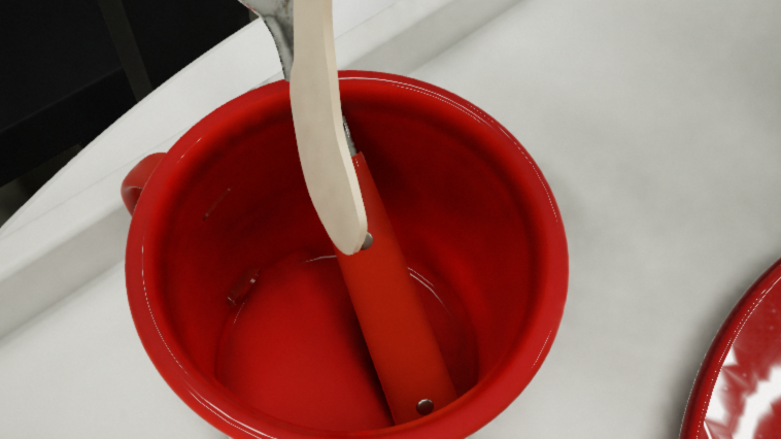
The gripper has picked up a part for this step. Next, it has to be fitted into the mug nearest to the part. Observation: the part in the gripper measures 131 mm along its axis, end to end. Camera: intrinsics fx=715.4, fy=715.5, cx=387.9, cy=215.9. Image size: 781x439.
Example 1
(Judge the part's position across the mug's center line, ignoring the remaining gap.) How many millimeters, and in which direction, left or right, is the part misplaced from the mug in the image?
6.1 mm, left
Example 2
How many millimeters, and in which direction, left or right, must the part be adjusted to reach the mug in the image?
6.1 mm, right
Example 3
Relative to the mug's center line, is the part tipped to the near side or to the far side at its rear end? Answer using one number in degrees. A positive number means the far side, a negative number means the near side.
1.5
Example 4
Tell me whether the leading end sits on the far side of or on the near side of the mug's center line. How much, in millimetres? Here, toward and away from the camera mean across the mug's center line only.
1.8 mm to the far side
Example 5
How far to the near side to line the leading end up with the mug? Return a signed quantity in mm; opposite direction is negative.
1.8
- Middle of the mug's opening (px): (355, 235)
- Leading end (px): (325, 220)
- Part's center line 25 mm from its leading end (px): (323, 144)
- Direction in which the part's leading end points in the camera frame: [-0.06, 0.53, 0.84]
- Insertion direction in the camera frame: [-0.05, 0.51, 0.86]
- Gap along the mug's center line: 3.4 mm
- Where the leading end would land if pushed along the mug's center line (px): (325, 228)
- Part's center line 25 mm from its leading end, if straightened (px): (321, 147)
